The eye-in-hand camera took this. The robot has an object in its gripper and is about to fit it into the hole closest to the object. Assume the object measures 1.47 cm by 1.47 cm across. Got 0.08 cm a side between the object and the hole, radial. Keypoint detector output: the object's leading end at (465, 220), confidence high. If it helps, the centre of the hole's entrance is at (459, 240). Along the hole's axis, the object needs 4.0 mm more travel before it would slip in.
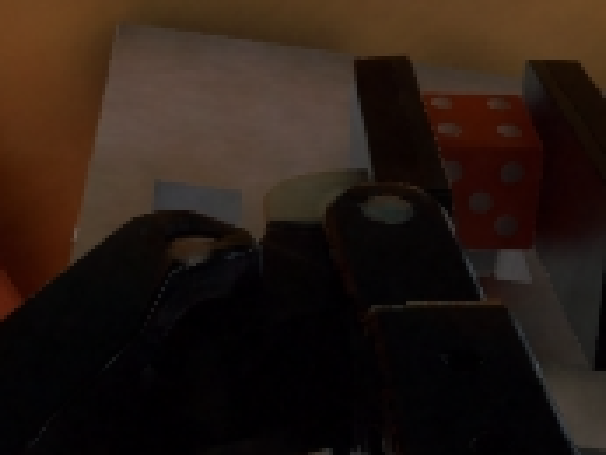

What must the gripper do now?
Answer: Swing the object's back end 6.9° right and 2.5° away from the camera, pivoting on its leading end. Shift the object 1.7 mm away from the camera. Then guide it straight in.

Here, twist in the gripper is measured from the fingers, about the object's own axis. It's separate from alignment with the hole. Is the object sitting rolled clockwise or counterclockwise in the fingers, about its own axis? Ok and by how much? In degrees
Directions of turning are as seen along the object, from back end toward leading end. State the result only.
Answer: Clockwise, 2.1°

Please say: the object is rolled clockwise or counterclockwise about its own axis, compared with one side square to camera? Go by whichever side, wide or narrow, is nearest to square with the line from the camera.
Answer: Counterclockwise

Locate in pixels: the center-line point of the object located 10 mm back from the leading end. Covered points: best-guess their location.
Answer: (472, 150)

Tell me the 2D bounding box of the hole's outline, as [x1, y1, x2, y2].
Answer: [391, 201, 533, 283]

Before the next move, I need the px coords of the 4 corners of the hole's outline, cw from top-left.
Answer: (391, 201), (508, 216), (533, 283), (406, 267)

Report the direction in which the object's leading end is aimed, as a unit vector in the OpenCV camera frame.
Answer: [-0.04, 0.94, 0.35]

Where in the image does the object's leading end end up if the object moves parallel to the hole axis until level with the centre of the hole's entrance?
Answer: (458, 246)

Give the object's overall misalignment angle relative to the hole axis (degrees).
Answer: 7.3°
